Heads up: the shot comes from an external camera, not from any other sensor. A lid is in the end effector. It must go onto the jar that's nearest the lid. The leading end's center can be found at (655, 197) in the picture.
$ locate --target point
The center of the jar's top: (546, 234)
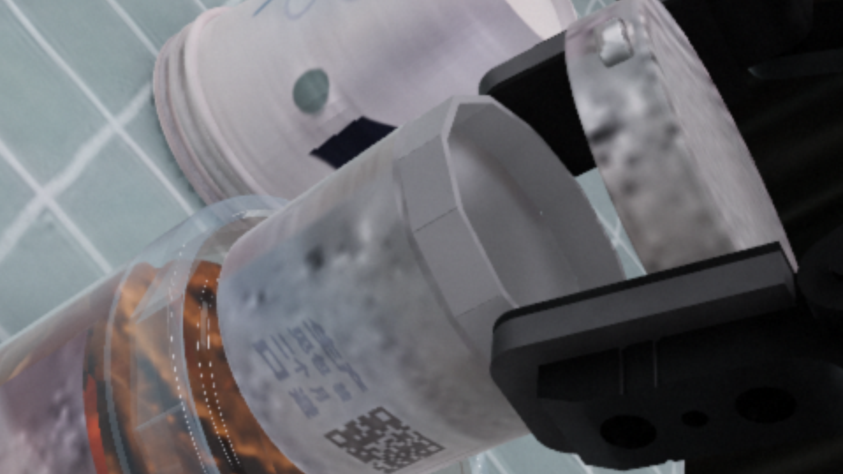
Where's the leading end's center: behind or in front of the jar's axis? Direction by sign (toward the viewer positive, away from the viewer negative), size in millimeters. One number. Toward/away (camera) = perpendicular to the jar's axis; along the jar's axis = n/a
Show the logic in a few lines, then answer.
Leading end at (655, 197), jar at (546, 234)
Gap along the axis ≈ 16.1 mm
Pushed straight on, it lands at (559, 248)
Its miss has a component of 4.1 px away from the viewer
Scale that way ≈ 2.49 px/mm
Offset = 4.1 / 2.49 = 1.6 mm
Answer: -1.6

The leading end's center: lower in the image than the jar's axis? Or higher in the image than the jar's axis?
lower

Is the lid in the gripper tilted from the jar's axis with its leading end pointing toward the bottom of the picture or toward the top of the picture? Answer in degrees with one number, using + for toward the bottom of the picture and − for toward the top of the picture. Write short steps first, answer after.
Leading end at (655, 197)
10 mm back along its center line: (725, 169)
If it were straight, that would be at (720, 163)
The difference has a component of 7.7 px toward the bottom of the picture
At about 7.47 px/mm, that's 7.7 / 7.47 = 1.0 mm
Its tail end leans asin(1.0 / 10) = 6° that way, so its leading end points toward the top of the picture
Answer: -6

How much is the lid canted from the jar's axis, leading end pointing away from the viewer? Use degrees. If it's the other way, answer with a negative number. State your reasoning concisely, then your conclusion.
If it were straight, the lid would be seen about 74° from end-on
It's seen about 80° from end-on
Its tail end leans 80 - 74 = 6° away from the viewer, so its leading end points toward the viewer
Answer: -6

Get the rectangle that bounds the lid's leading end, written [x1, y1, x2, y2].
[563, 22, 742, 384]

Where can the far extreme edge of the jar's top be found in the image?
(595, 209)

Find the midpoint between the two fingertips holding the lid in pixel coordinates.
(523, 244)

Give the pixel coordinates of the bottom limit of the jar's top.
(632, 384)

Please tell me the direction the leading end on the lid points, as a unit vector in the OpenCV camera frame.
[-0.80, 0.40, 0.46]
